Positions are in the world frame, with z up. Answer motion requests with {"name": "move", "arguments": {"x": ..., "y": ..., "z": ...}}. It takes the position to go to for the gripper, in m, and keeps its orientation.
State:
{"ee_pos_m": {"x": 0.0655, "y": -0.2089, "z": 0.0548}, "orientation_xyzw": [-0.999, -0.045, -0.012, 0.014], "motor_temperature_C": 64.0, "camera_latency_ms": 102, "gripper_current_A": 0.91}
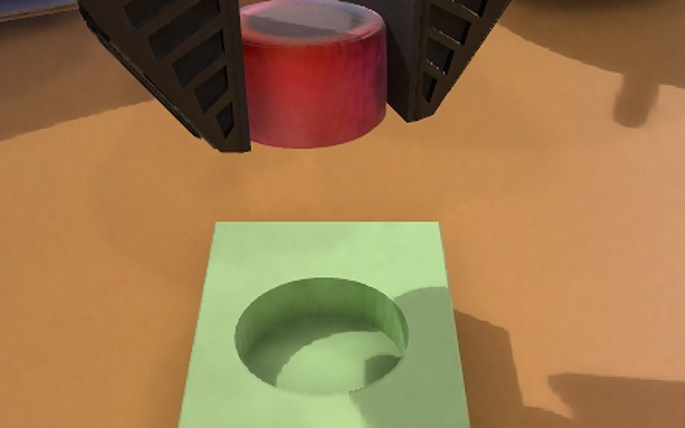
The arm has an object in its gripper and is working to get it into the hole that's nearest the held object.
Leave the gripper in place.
{"name": "move", "arguments": {"x": 0.0655, "y": -0.2089, "z": 0.0548}}
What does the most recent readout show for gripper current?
0.91 A
